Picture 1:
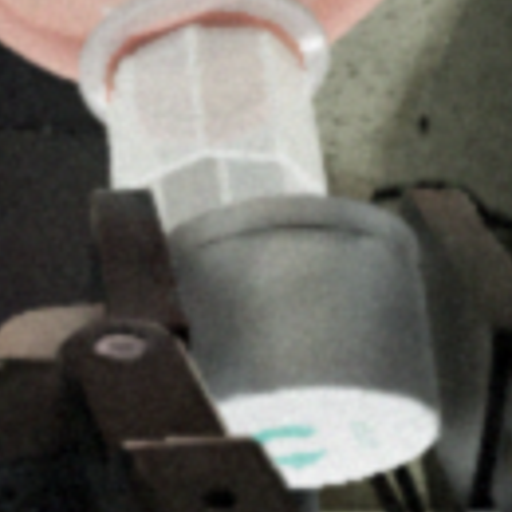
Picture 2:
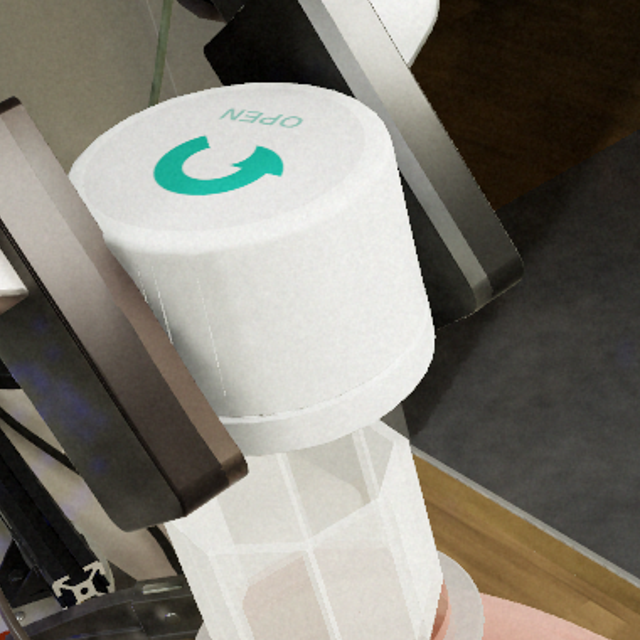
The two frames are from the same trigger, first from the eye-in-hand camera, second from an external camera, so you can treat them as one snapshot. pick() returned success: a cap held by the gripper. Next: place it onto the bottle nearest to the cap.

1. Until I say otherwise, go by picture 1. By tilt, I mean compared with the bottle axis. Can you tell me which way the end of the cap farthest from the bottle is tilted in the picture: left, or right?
Left
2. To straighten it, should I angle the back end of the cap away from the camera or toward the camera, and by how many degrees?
Toward the camera, 4 degrees
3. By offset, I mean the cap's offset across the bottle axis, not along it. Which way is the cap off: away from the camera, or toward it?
toward
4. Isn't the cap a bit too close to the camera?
Yes
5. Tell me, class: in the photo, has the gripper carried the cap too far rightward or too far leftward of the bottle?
It has carried it too far rightward.
